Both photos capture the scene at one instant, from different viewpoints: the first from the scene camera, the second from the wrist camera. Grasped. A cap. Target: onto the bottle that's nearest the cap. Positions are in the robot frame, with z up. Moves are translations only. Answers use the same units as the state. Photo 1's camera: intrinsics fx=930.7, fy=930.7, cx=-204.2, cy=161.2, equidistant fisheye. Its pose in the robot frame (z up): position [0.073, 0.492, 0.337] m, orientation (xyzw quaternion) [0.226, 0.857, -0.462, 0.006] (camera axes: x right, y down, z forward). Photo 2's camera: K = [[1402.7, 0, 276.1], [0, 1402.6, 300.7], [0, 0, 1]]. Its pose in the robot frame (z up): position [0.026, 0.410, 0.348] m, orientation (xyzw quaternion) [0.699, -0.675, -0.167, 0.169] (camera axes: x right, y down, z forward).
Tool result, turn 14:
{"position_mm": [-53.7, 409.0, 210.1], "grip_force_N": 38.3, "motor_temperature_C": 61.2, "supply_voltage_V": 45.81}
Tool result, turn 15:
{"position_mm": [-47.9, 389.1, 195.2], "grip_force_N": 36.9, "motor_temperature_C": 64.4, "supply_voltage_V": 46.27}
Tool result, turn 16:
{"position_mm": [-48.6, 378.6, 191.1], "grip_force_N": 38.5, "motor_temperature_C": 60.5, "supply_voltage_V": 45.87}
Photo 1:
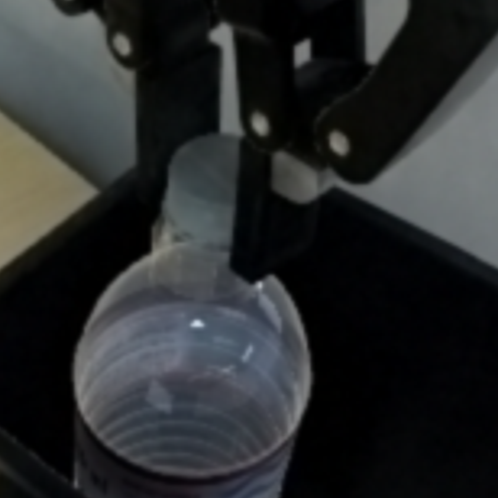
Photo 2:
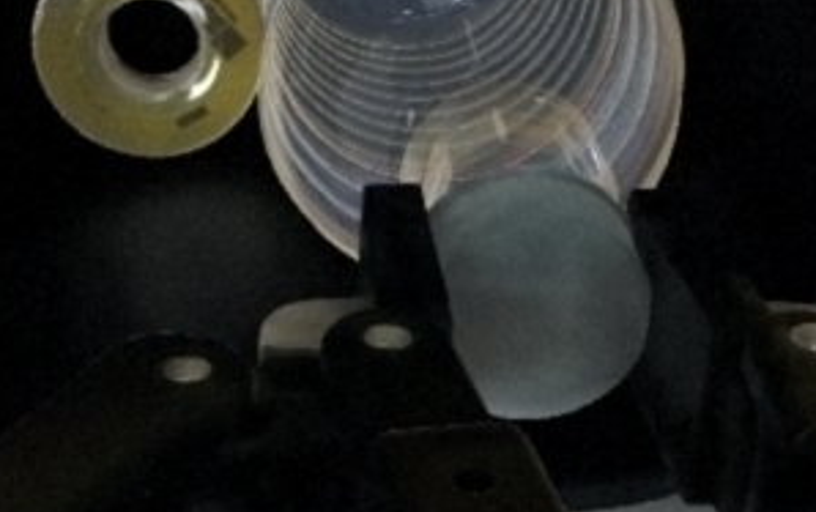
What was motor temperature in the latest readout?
60.5 C

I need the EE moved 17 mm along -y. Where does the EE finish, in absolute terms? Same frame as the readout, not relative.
[-48.6, 361.6, 191.1]

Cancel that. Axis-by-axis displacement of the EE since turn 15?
[-0.7, -10.5, -4.1]
